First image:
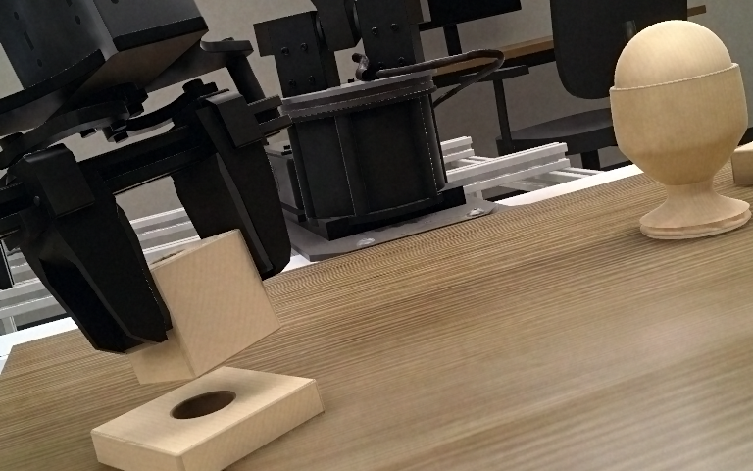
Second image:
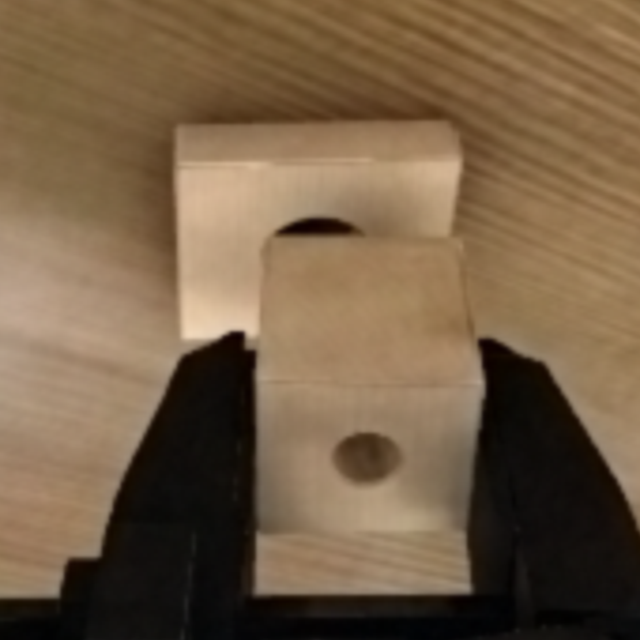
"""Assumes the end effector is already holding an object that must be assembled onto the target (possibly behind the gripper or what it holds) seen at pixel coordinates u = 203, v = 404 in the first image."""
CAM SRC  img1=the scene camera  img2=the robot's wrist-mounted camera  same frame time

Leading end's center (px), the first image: [211, 356]
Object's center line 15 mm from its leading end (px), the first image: [189, 306]
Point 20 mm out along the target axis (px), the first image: [184, 334]
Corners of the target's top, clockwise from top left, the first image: [87, 430], [223, 365], [318, 378], [176, 455]
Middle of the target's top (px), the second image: [315, 254]
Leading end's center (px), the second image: [360, 307]
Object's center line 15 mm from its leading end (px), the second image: [363, 379]
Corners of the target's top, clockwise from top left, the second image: [172, 165], [465, 157], [438, 330], [179, 342]
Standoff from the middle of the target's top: 11.2 mm
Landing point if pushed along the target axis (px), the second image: [353, 252]
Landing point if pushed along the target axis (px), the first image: [221, 394]
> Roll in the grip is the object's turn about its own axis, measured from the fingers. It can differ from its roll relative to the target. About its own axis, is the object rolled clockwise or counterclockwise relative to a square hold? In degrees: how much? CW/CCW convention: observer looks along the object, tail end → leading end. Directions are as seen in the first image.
0 degrees
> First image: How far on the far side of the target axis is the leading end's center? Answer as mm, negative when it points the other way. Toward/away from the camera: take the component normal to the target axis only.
3.5
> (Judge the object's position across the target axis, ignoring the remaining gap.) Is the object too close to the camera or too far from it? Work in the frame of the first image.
Too far
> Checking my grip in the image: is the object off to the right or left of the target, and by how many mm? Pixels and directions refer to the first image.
Right, 5.5 mm
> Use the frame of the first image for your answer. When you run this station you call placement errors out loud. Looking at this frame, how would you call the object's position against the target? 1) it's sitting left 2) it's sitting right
2
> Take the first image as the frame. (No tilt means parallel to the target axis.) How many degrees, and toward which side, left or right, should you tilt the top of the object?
9 degrees, right
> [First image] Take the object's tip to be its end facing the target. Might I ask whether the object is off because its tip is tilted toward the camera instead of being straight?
Yes
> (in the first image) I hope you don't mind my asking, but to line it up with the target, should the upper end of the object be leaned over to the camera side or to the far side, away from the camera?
Camera side
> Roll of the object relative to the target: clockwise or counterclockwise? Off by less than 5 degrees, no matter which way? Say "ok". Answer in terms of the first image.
ok
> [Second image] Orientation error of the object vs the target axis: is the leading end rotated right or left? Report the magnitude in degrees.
Right, 4 degrees
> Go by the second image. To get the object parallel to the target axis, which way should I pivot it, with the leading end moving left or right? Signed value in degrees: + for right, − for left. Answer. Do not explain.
-4
